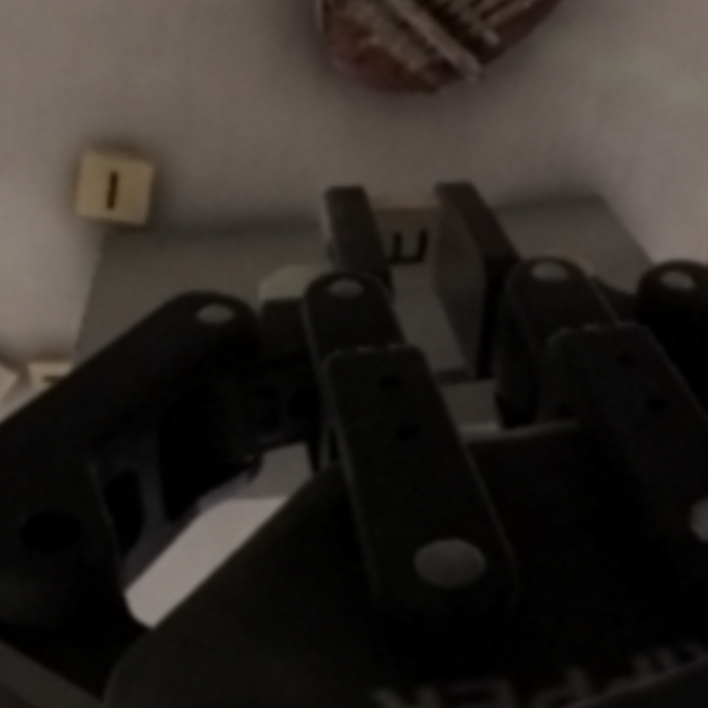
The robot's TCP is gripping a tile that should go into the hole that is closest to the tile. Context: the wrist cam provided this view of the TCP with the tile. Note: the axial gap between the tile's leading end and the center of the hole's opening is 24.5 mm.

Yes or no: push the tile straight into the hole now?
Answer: No. Swing the tile's tail end 4° left and 8° to the far side, pivoting on its leading end. Shift the tile 11.3 mm right. Then push it straight in.

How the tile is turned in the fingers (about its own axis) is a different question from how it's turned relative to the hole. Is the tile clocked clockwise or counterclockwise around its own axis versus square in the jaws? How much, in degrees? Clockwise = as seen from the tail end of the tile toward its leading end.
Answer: 0°

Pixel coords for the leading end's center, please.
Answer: [391, 280]

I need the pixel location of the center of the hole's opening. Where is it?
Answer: [443, 377]

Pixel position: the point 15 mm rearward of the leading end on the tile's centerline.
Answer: [397, 219]

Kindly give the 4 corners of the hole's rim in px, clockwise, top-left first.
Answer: [395, 375], [486, 364], [492, 379], [399, 390]

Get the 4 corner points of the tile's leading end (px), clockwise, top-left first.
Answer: [341, 274], [436, 269], [441, 285], [343, 290]

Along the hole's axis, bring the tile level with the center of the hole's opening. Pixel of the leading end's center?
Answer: [389, 377]

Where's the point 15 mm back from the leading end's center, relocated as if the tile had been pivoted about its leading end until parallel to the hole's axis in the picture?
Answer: [391, 213]
